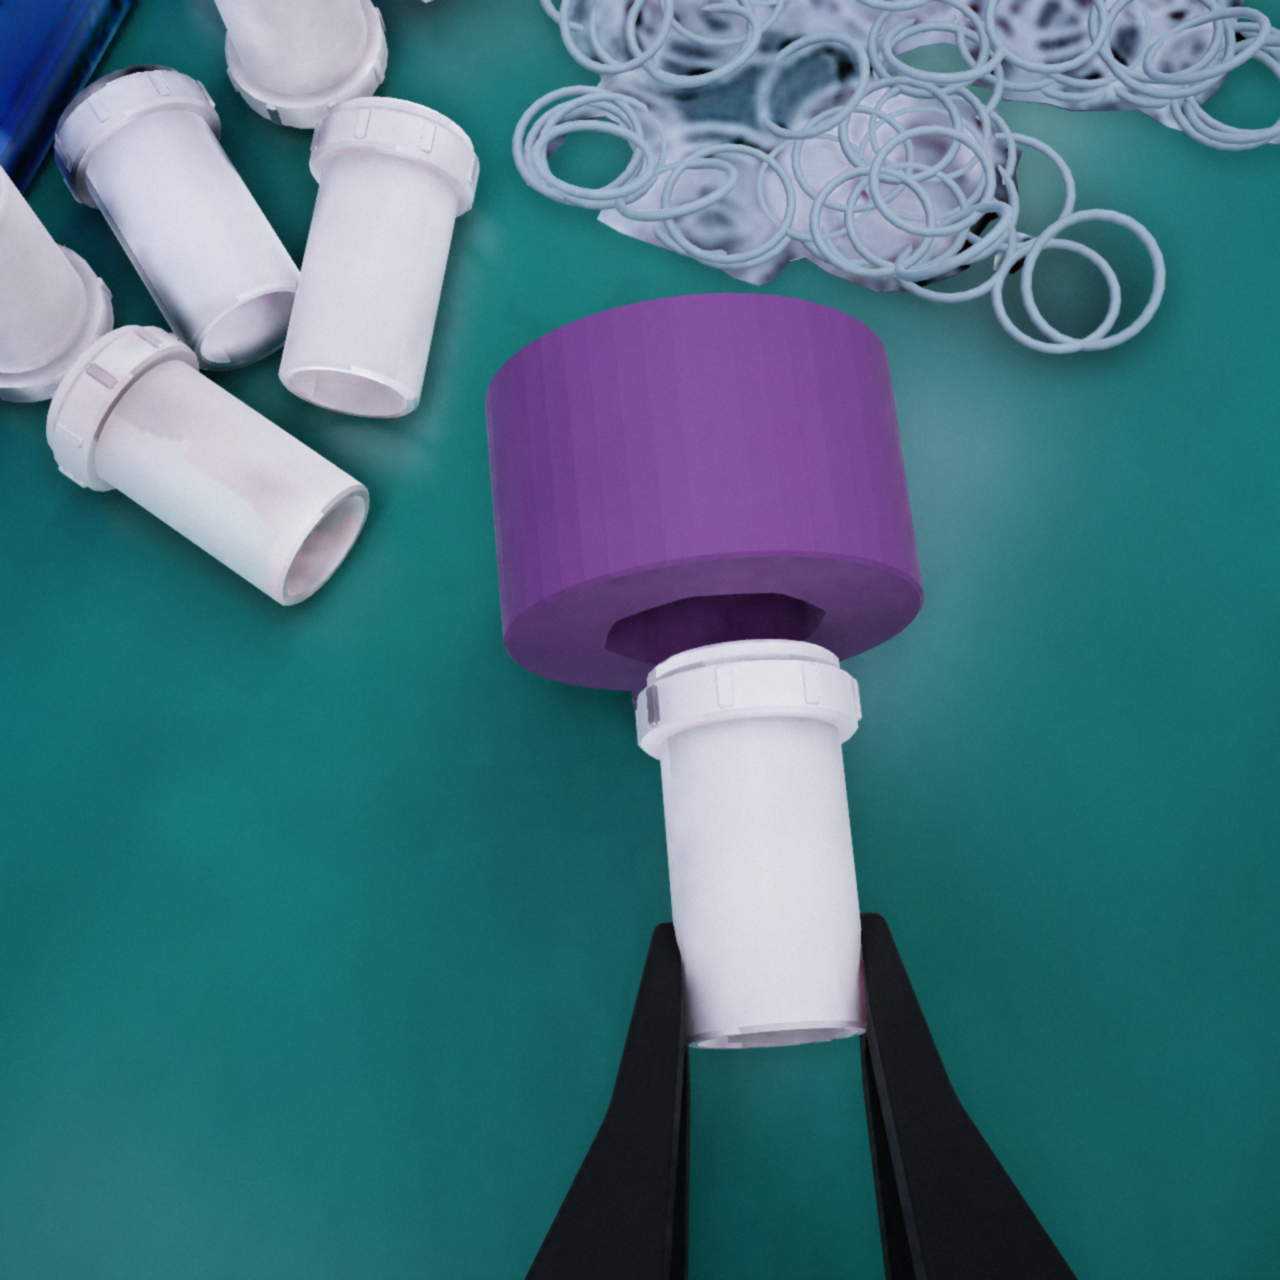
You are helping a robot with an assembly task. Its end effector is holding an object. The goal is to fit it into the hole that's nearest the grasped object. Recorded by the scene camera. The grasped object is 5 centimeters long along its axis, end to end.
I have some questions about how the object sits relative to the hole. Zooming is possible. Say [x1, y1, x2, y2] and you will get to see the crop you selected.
[360, 540, 1000, 1180]
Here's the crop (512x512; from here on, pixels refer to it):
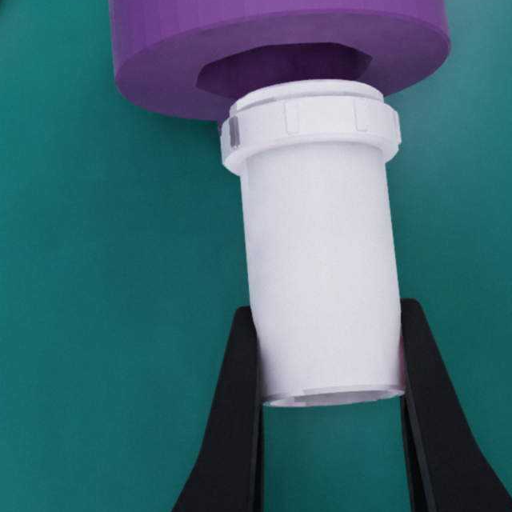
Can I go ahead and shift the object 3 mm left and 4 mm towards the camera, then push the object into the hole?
Not yet. That move goes the wrong way. Move the object 3 mm left and 4 mm away from the camera. Then guide it straight in.
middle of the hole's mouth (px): (283, 72)
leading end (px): (306, 102)
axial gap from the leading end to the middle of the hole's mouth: 7 mm
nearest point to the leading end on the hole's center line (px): (287, 110)
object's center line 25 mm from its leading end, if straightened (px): (323, 244)
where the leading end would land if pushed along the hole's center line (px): (301, 63)
